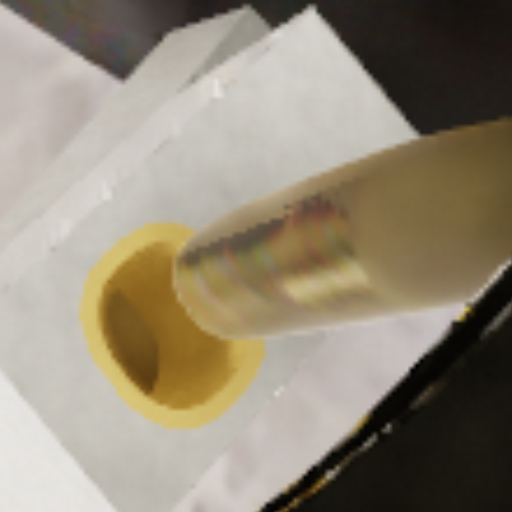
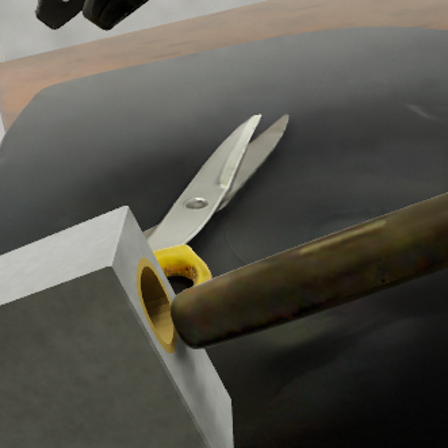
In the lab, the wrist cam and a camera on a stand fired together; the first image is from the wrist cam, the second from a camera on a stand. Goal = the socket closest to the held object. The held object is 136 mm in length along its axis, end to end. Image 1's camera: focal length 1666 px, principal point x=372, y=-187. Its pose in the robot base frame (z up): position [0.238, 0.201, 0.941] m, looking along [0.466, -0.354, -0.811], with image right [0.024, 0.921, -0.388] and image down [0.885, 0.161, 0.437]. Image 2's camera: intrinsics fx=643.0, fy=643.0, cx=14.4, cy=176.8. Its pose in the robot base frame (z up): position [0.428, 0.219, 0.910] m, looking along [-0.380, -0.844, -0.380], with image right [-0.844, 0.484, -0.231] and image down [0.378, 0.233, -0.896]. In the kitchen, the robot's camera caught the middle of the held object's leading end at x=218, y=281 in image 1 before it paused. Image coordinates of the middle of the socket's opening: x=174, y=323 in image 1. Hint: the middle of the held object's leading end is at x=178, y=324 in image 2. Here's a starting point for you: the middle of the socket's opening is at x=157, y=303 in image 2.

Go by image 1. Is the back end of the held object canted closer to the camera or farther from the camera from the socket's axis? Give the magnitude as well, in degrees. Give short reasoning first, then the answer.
If it were straight, the held object would be seen about 25° from end-on
It's seen about 22° from end-on
Its back end leans 25 - 22 = 3° closer to the camera, so its leading end points farther from the camera
Answer: closer, 3°
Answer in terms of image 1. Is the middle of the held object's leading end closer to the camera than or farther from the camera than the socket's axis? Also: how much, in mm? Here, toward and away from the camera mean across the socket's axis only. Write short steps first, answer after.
Image 1: leading end at x=218, y=281, socket at x=174, y=323
Image 2: leading end at x=178, y=324, socket at x=157, y=303
Let g be the gap along the axis, d the offset away from image 1's camera, and s the offset downward in image 1
s ≈ -2.5 mm
In image 1 it looks 5.6 mm out along the axis: 0.39 g + 0.92 d + 0.02 s = 5.6
In image 2 it looks 2.6 mm out along the axis: 0.96 g + 0.02 d - 0.28 s = 2.6
Solving: g = 1.9 mm, d = 5.3 mm
Answer: farther, 5.3 mm
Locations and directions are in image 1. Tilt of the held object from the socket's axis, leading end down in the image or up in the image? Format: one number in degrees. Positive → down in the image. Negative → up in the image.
-2
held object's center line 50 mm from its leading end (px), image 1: x=452, y=219
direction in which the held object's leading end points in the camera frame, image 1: [-0.45, 0.33, 0.83]
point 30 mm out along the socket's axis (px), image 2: x=309, y=254
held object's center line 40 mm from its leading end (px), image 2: x=386, y=251
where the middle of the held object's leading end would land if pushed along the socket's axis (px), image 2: x=170, y=326
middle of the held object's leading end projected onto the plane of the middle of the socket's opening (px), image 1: x=211, y=283
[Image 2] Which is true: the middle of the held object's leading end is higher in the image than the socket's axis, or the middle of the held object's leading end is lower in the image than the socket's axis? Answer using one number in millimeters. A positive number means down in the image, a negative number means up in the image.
+5.1
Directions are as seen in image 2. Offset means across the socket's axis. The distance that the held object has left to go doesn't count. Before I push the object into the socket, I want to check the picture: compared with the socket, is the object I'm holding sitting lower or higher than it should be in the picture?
lower
